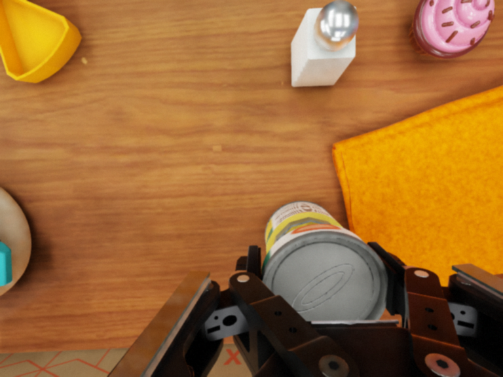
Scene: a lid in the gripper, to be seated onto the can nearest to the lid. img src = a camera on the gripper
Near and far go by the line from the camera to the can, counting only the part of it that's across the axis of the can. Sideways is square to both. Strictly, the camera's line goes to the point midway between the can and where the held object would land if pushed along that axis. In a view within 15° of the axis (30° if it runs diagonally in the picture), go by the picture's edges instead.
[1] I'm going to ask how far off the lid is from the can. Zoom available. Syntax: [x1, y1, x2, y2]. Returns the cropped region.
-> [160, 150, 370, 360]
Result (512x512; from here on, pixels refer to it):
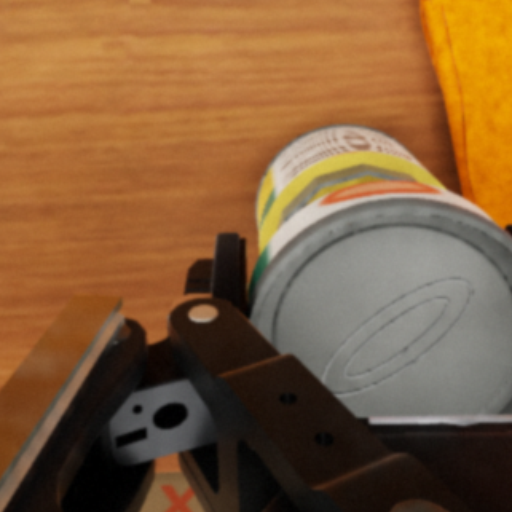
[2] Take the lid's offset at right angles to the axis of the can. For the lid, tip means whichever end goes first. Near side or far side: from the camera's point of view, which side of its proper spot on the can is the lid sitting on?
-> Near side
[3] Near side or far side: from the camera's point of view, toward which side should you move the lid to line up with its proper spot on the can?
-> Far side
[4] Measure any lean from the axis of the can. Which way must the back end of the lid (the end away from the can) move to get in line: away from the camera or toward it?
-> Toward it
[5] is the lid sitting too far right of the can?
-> no
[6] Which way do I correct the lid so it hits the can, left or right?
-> right
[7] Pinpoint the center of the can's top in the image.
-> (368, 264)
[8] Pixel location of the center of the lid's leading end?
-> (385, 313)
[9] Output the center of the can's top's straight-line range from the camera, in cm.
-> 20.5 cm
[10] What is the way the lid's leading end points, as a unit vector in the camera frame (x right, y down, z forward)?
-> [0.03, -0.22, 0.97]
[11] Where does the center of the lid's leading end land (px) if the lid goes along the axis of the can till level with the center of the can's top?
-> (354, 241)
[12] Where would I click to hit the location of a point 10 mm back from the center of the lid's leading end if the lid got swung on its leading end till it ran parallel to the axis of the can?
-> (395, 335)
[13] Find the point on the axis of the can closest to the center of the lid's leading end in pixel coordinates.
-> (404, 342)
